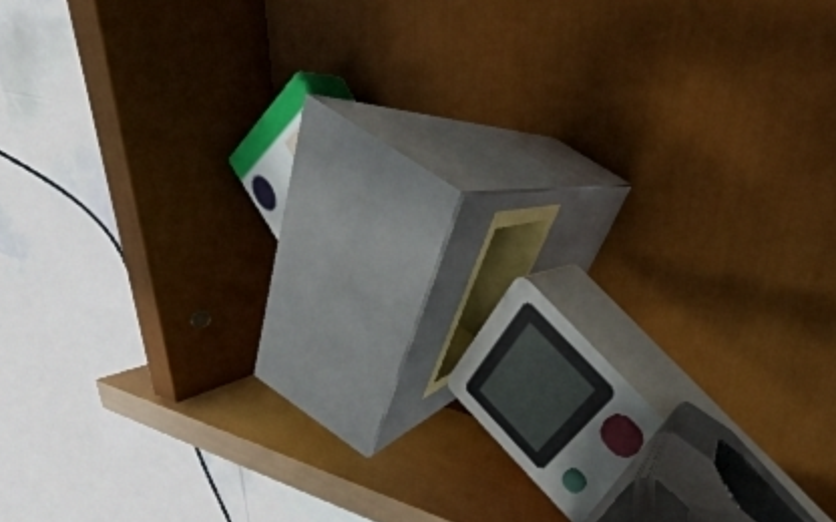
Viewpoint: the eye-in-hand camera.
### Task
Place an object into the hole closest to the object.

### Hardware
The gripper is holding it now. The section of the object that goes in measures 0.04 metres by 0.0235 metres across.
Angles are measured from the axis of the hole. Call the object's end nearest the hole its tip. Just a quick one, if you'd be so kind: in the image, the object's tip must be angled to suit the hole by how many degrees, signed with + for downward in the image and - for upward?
+12.2°
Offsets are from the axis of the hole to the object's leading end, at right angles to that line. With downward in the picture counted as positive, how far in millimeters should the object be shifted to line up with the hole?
-2.7 mm
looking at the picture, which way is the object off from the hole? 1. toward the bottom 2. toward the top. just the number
1
